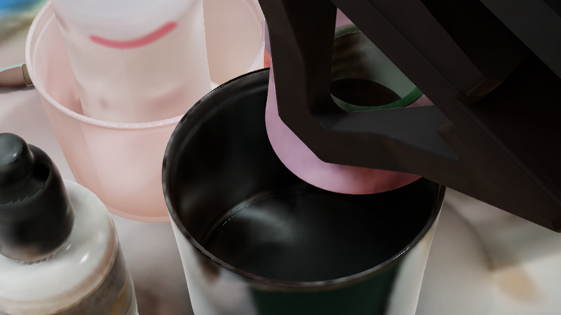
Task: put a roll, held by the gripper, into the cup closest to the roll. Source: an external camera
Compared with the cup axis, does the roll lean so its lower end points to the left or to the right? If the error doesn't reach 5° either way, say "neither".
neither

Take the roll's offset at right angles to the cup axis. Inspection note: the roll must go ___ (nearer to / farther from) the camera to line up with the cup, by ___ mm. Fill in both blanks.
Nearer to, 7.6 mm

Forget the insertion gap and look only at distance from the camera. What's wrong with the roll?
Too far from the camera.

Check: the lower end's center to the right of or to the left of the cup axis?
Right

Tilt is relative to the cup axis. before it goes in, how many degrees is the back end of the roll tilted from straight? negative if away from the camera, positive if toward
+3°

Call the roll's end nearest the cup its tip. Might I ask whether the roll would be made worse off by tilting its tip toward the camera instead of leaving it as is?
No

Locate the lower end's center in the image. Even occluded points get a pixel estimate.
[357, 119]

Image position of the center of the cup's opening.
[301, 164]

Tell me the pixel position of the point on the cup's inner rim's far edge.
[306, 66]

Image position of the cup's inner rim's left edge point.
[166, 160]

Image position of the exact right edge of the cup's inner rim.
[442, 168]

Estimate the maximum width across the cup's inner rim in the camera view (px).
275

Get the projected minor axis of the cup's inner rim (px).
214

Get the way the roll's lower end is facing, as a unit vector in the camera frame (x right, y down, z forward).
[0.07, 0.57, 0.82]

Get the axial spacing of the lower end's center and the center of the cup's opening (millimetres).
7.5

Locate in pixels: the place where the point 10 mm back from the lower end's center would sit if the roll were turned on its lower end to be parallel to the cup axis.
[359, 89]

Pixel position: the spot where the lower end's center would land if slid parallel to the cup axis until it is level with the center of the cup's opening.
[355, 140]
